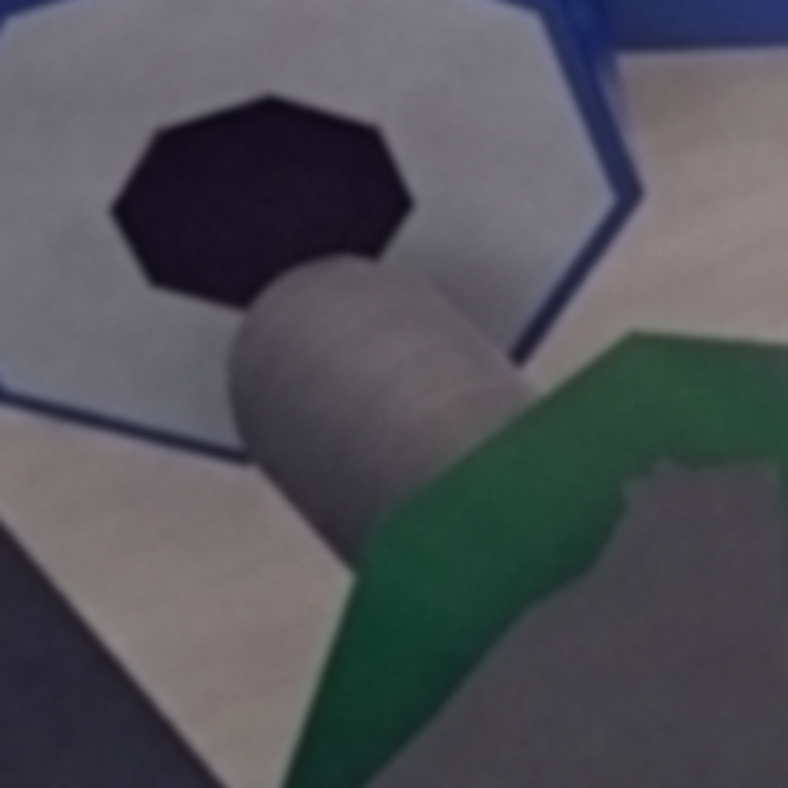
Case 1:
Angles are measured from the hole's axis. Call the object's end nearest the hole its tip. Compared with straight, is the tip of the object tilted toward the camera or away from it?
The tip is tilted 13° away from the camera.
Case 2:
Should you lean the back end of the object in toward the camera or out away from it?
away
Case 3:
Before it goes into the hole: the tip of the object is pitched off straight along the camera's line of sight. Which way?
Away from the lens
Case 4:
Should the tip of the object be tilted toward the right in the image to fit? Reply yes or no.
yes
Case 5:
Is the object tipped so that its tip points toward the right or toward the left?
Its tip points toward the left.
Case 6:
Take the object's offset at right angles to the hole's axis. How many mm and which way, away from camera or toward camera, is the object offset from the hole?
1.1 mm toward the camera.
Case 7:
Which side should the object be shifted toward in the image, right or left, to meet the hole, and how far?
Left, 2.0 mm
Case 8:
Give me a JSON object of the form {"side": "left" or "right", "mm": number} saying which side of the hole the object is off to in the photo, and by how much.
{"side": "right", "mm": 2.0}
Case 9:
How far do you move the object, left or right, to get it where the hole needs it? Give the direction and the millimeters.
2.0 mm left
